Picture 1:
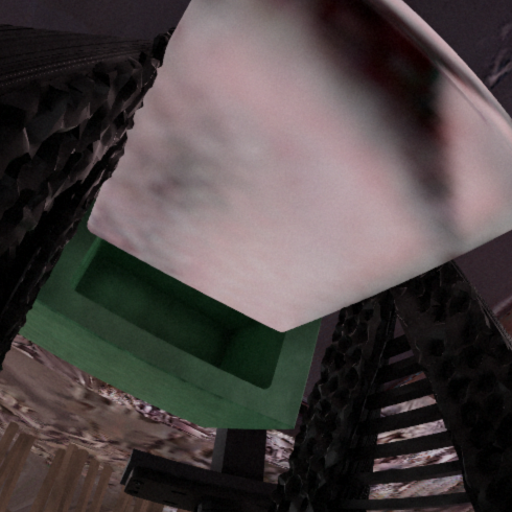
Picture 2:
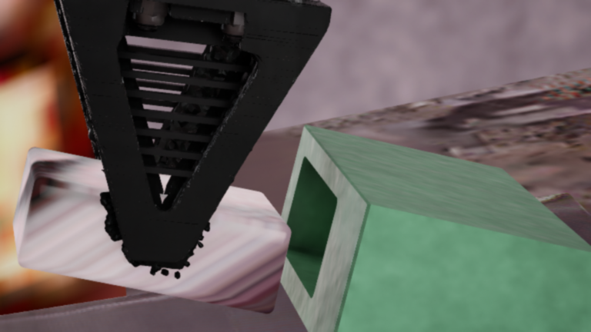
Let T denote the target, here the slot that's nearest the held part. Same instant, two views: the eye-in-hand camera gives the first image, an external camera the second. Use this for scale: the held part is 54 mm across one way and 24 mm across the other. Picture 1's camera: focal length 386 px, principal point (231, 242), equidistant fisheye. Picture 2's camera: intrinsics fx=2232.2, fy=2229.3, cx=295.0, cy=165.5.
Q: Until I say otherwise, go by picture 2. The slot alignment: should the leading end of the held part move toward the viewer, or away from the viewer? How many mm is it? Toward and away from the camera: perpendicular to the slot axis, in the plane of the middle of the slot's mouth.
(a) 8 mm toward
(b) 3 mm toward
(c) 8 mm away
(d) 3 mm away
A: d

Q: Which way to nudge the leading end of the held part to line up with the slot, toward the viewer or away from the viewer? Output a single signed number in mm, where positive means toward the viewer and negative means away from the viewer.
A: -3

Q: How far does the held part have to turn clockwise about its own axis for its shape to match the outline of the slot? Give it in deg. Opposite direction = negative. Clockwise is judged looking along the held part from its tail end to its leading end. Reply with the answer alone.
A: +3

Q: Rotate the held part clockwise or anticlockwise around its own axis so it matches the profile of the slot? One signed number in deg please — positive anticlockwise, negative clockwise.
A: -3

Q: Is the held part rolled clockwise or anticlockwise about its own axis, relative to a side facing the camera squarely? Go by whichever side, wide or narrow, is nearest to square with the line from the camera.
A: clockwise

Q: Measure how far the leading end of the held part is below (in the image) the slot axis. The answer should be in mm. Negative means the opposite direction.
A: +10

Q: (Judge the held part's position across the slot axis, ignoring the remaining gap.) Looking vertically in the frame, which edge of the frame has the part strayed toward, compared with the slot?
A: The bottom edge

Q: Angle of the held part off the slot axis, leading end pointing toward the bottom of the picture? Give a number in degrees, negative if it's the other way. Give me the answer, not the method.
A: -1

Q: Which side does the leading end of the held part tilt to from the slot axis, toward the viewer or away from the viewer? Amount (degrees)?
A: 1° toward

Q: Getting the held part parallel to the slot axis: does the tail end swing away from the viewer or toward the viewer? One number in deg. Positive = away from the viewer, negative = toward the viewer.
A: -1
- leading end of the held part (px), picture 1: (204, 247)
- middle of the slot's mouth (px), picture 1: (193, 297)
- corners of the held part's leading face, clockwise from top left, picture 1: (128, 159), (298, 259), (281, 335), (83, 231)
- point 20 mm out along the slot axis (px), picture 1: (229, 271)
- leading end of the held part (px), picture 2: (269, 251)
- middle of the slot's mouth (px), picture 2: (308, 224)
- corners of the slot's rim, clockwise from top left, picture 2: (304, 154), (338, 199), (312, 300), (280, 247)
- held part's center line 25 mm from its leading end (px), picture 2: (180, 234)
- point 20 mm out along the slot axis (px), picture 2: (237, 209)
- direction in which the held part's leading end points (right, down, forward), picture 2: [0.96, 0.20, 0.18]
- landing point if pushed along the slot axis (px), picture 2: (303, 258)
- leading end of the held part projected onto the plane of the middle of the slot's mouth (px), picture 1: (189, 261)

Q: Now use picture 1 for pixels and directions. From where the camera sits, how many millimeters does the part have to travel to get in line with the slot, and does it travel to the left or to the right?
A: 2 mm, to the right
